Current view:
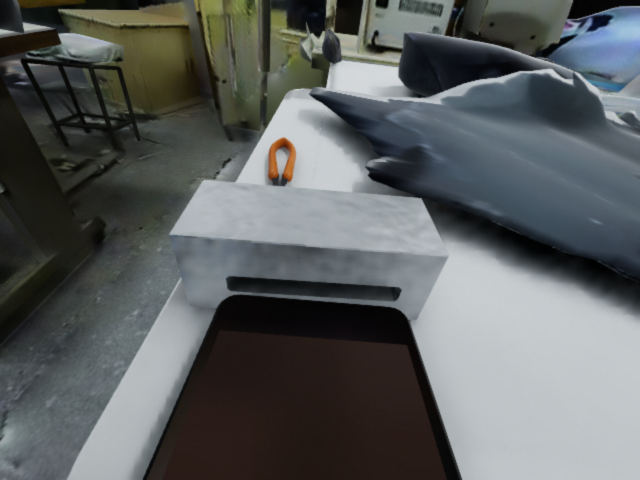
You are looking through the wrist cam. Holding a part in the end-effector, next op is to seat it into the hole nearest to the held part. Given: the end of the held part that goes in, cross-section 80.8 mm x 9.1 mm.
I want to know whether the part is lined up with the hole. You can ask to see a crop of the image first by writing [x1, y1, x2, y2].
[80, 110, 450, 480]
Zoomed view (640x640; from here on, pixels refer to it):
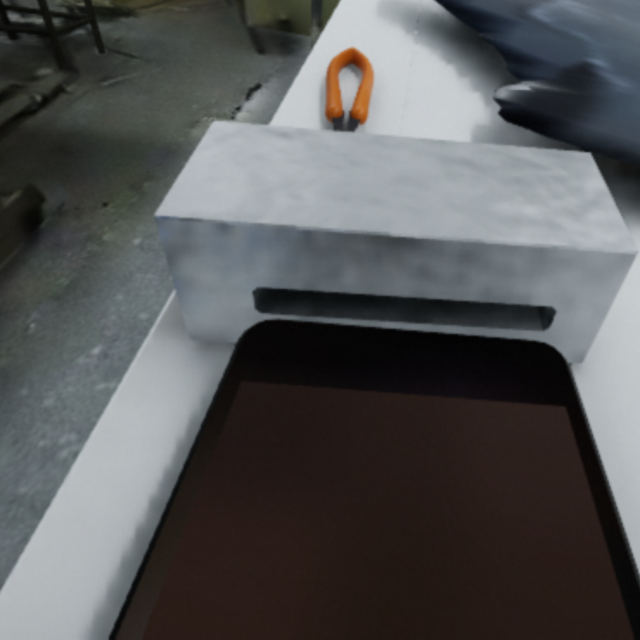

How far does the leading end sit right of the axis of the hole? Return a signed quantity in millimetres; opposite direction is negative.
+0.2

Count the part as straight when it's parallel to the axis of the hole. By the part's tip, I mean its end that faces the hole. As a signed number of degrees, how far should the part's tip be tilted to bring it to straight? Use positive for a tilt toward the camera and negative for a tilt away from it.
+8.9°

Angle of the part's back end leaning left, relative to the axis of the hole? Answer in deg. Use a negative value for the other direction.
+0.7
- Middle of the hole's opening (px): (406, 310)
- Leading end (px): (406, 338)
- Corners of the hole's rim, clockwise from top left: (251, 286), (558, 307), (548, 331), (255, 313)
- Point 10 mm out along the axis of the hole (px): (405, 339)
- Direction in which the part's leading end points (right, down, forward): [0.01, -0.51, 0.86]

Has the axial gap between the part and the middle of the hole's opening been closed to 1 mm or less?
No
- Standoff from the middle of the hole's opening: 9.8 mm
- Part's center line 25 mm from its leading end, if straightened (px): (404, 429)
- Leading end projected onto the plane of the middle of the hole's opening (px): (406, 310)
